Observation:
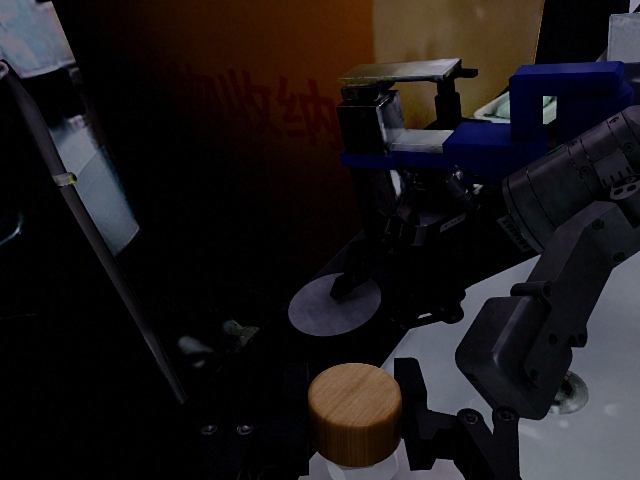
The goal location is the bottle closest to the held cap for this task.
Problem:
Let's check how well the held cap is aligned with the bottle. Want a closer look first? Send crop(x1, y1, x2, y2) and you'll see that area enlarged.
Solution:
crop(280, 320, 440, 480)
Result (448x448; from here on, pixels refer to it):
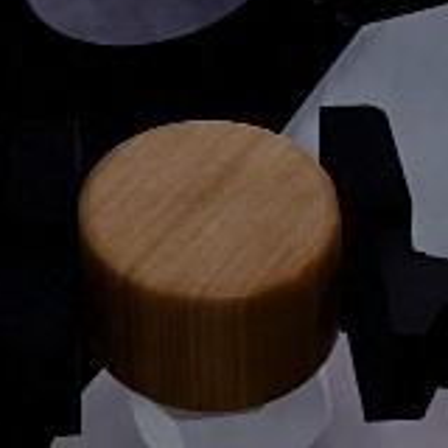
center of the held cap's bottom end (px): (211, 311)
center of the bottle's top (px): (214, 328)
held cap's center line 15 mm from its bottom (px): (207, 209)
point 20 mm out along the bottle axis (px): (178, 216)
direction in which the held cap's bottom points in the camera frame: [0.05, 0.91, 0.41]
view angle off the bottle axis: 37 deg
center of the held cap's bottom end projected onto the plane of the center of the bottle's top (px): (216, 329)

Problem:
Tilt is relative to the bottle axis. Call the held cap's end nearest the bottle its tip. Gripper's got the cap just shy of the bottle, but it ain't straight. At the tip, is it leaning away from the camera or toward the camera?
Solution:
Toward

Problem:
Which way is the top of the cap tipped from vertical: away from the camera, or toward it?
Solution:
away
